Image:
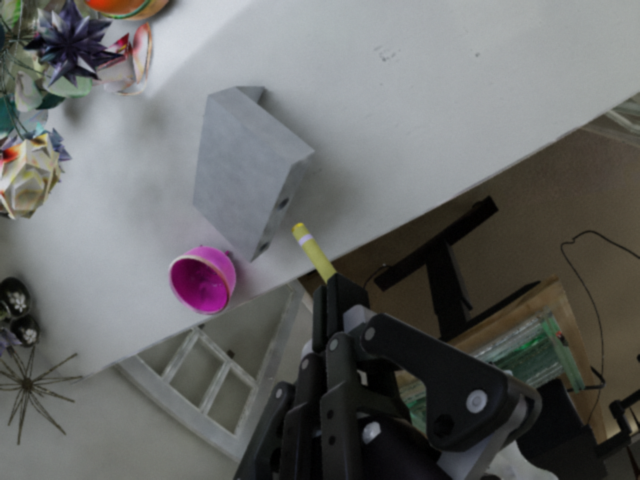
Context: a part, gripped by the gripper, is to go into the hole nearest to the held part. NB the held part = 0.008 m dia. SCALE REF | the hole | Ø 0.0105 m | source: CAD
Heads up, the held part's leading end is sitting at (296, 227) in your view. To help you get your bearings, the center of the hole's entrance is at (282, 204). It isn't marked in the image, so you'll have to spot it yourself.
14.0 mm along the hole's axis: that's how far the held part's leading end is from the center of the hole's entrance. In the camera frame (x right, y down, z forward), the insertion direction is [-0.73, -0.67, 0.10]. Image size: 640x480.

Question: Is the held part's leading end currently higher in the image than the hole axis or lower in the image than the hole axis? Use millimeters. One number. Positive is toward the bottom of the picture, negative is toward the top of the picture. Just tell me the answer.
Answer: +3.8
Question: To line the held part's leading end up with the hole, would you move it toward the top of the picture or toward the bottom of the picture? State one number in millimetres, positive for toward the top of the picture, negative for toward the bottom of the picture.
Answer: +3.8
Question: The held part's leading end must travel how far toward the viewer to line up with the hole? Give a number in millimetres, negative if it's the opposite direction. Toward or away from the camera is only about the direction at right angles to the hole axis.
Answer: +1.5
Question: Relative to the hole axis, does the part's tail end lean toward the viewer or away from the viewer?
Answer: Toward
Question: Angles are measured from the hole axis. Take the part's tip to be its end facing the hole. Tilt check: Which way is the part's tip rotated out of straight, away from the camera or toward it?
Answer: The tip is rotated 12° away from the camera.
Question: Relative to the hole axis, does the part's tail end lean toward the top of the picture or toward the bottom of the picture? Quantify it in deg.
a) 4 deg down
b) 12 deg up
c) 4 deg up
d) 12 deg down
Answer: d
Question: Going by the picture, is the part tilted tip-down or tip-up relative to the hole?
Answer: tip-up
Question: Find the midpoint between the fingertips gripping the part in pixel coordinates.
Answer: (341, 292)
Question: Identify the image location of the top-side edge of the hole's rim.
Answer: (289, 197)
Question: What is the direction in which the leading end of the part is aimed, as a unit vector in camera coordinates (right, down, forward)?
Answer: [-0.55, -0.78, 0.31]
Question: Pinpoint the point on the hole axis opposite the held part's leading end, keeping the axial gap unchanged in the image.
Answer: (301, 221)
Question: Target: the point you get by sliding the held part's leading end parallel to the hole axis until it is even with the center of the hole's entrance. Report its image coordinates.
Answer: (278, 210)
